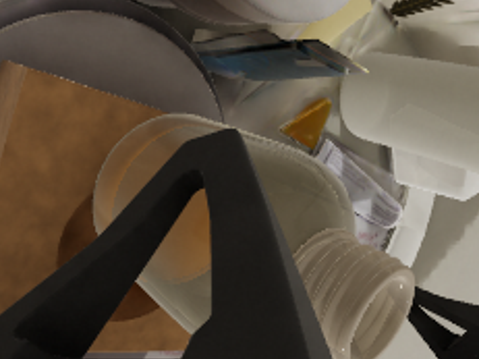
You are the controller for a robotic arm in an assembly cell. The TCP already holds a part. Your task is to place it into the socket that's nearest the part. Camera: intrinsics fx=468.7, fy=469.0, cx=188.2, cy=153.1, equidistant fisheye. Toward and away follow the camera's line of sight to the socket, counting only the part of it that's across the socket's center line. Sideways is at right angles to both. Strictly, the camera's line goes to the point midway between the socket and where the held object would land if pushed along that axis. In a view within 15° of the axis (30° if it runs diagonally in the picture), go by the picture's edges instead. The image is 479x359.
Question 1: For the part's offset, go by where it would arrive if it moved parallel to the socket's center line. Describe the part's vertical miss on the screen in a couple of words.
Too far up
